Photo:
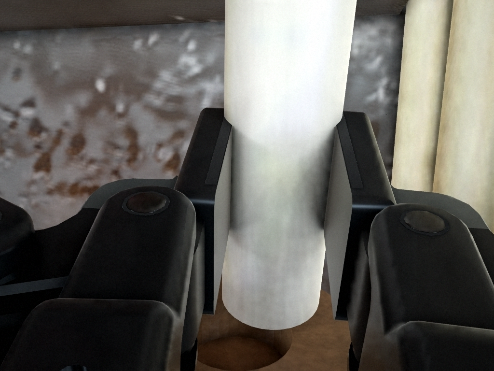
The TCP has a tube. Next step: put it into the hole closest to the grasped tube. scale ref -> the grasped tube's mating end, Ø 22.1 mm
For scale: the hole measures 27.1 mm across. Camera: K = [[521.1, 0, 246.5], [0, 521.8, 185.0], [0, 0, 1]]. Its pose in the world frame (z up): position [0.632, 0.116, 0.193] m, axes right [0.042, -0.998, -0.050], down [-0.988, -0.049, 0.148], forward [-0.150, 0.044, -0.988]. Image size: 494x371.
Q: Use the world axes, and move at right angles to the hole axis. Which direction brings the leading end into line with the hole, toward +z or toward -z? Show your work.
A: Move to the right ≈ -7.5 mm, along [0.01, -1.00, -0.02]
Move further from the camera ≈ 3.2 mm, along [0.22, 0.02, -0.98]
z: -7.5 × -0.02 + 3.2 × -0.98 = -3.0 mm
Final answer: -z
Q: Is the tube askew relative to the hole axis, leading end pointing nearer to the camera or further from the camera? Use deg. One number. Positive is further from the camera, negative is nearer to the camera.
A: 7
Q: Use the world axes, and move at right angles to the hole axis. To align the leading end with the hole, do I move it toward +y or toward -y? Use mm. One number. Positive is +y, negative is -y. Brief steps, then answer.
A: Move to the right ≈ -7.5 mm, along [0.01, -1.00, -0.02]
Move further from the camera ≈ 3.2 mm, along [0.22, 0.02, -0.98]
y: -7.5 × -1.0 + 3.2 × 0.02 = 7.6 mm
Final answer: 7.6
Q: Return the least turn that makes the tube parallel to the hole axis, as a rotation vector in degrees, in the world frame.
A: [0, 7, 1]
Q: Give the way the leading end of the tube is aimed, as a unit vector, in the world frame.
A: [-0.94, 0.01, -0.34]
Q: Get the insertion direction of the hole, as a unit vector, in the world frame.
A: [-0.98, 0.00, -0.22]
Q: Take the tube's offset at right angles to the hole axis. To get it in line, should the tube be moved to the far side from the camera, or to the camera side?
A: To the far side from the camera, 3.2 mm.
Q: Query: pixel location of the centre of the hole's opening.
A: (237, 332)
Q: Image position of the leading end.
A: (270, 296)
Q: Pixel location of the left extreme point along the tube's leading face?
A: (221, 294)
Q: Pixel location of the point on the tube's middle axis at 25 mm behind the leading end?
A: (276, 202)
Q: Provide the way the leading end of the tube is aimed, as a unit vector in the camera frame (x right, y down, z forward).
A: [-0.03, 0.88, 0.47]
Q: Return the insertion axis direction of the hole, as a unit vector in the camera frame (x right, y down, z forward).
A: [-0.03, 0.93, 0.36]
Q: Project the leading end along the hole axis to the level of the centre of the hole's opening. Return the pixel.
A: (267, 342)
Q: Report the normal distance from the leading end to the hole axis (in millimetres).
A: 8.2
